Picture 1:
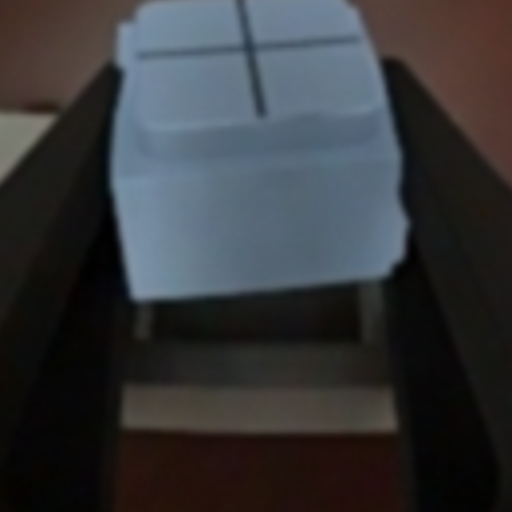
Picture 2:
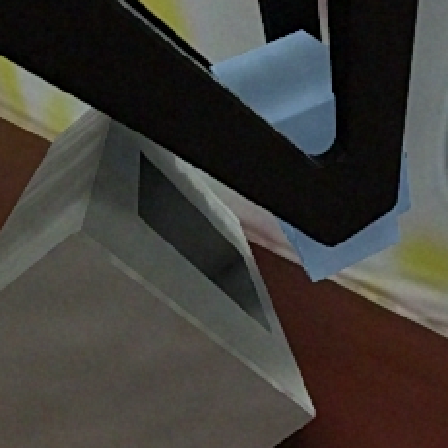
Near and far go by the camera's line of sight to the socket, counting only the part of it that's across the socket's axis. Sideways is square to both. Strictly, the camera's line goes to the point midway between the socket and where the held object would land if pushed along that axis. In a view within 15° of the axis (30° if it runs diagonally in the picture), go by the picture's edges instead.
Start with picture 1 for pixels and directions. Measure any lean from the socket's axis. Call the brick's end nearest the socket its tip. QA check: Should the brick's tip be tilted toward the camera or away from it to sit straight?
The tip should be tilted 15° away from the camera.
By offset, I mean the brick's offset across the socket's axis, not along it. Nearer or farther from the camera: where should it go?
farther
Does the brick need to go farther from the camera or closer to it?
Farther from the camera, by 3 mm.
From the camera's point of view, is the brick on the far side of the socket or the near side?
The near side
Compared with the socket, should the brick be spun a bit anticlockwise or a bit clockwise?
clockwise
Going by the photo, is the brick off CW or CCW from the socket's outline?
It's off 8° CCW.
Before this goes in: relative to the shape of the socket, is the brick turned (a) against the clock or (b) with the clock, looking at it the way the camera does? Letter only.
a
